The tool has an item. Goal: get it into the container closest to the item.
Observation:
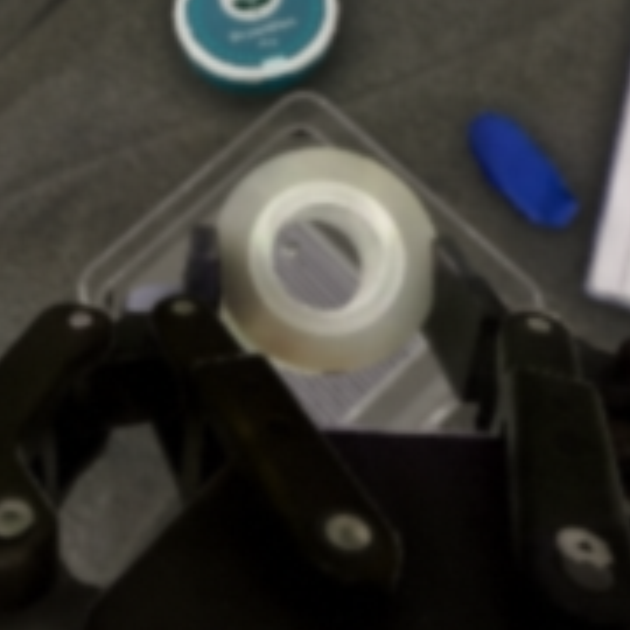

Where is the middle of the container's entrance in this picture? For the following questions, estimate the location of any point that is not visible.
(302, 294)
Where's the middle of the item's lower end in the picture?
(311, 268)
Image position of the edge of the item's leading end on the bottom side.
(315, 374)
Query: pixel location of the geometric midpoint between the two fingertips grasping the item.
(315, 260)
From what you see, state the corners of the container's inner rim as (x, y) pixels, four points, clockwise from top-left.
(74, 285), (304, 86), (550, 303), (301, 550)
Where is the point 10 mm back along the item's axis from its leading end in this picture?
(318, 261)
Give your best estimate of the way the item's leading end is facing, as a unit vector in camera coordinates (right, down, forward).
[0.01, 0.22, 0.98]
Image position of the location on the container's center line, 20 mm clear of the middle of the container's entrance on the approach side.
(308, 276)
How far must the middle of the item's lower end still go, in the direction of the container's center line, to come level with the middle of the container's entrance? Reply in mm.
Can't tell exactly from nearly end-on: roughly 11 to 32 mm. A side view would settle it.
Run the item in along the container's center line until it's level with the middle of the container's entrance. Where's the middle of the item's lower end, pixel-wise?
(305, 288)
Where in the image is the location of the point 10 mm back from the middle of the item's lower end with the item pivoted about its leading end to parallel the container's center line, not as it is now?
(314, 257)
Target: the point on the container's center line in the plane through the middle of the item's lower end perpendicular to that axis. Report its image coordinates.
(308, 275)
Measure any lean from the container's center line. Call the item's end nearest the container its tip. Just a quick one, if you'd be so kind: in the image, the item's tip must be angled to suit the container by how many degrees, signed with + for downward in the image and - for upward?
+5.9°
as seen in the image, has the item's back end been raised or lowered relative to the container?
it's been lowered.
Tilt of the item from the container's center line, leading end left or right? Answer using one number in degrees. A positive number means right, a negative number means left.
-5.1
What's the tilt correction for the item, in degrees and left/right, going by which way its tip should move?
5.1° right
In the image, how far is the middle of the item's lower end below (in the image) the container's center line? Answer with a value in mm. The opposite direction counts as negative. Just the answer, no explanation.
-1.8
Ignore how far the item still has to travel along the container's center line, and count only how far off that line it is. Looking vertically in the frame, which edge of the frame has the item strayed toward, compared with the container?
The top edge
